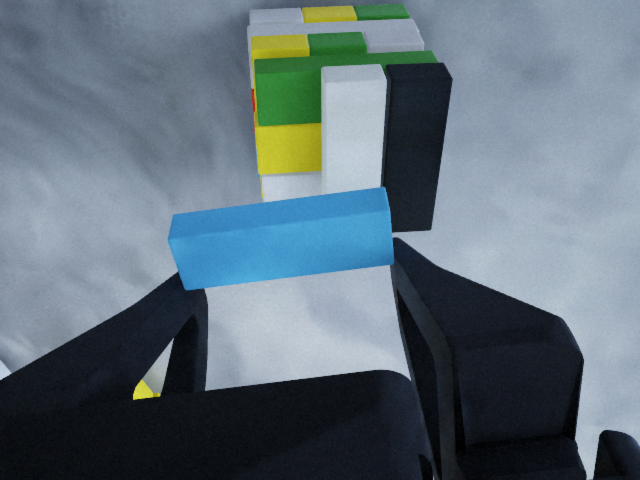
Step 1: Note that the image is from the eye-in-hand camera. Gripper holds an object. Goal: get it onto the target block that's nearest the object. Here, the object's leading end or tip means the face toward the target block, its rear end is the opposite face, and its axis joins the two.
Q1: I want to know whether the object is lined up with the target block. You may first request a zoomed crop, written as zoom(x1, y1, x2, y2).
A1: zoom(120, 50, 480, 410)
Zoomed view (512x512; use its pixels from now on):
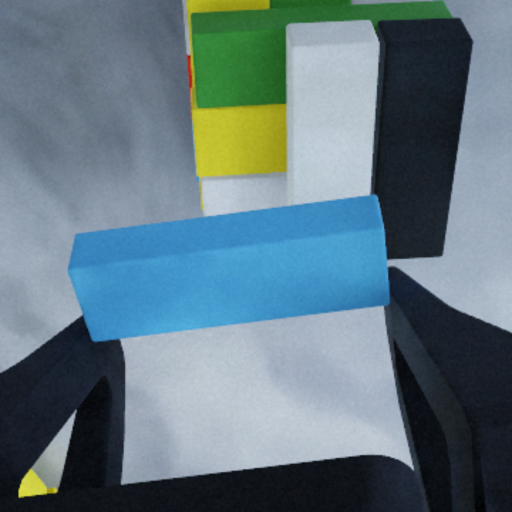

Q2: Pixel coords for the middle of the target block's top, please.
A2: (240,142)

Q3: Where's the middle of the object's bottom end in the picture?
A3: (232,250)

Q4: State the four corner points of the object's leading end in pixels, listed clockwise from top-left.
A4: (74,232), (377,192), (383,268), (98,304)

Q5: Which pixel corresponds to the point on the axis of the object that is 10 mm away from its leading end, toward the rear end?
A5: (232,288)

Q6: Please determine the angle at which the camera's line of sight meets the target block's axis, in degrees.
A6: 32 degrees

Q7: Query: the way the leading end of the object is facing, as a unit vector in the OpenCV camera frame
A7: [-0.04, -0.62, 0.78]

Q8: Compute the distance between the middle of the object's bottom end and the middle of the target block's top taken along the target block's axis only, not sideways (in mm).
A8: 39.1 mm

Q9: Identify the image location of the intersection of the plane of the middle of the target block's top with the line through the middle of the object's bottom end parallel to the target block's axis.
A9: (221,132)

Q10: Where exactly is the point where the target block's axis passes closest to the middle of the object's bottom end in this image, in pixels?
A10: (254,261)

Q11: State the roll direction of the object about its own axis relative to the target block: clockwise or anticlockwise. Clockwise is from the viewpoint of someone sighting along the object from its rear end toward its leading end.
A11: Anticlockwise

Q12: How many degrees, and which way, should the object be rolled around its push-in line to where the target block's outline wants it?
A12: 6° clockwise.

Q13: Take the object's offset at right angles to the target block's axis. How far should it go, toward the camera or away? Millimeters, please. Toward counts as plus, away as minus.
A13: -2.9 mm

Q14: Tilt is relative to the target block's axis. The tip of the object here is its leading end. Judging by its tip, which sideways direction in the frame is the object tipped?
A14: Right

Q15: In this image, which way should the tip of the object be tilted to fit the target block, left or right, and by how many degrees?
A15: Left, 3 degrees

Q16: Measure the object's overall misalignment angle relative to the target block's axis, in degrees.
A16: 3 degrees
